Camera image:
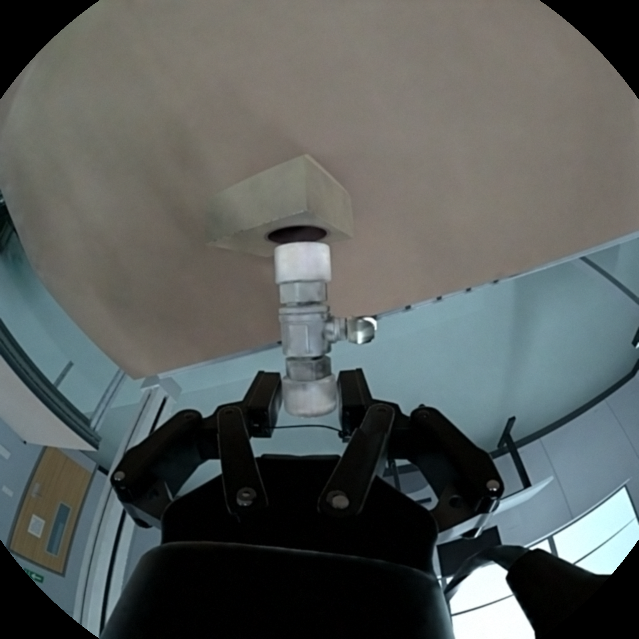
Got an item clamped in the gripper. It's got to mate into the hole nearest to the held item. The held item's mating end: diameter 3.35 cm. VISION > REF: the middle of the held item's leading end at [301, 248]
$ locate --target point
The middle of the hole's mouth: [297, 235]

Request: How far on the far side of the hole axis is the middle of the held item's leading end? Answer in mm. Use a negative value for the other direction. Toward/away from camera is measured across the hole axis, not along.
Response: 3.8
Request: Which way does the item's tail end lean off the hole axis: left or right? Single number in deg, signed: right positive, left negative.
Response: -1
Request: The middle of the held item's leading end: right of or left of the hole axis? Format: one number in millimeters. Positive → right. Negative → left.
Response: 2.2
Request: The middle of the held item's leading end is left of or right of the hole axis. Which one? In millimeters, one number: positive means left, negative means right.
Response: -2.2
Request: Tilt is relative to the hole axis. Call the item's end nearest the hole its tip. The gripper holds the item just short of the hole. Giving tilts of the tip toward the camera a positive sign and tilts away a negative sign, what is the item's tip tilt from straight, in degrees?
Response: +2°
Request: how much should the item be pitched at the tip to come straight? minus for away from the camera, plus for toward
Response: -2°
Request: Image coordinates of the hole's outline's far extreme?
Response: [298, 243]
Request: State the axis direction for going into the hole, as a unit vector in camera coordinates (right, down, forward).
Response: [-0.07, -1.00, -0.02]
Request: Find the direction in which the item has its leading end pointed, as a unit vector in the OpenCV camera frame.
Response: [-0.05, -1.00, -0.05]
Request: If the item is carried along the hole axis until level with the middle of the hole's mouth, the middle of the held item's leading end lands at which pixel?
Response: [301, 237]
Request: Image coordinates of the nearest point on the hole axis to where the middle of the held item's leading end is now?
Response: [298, 247]
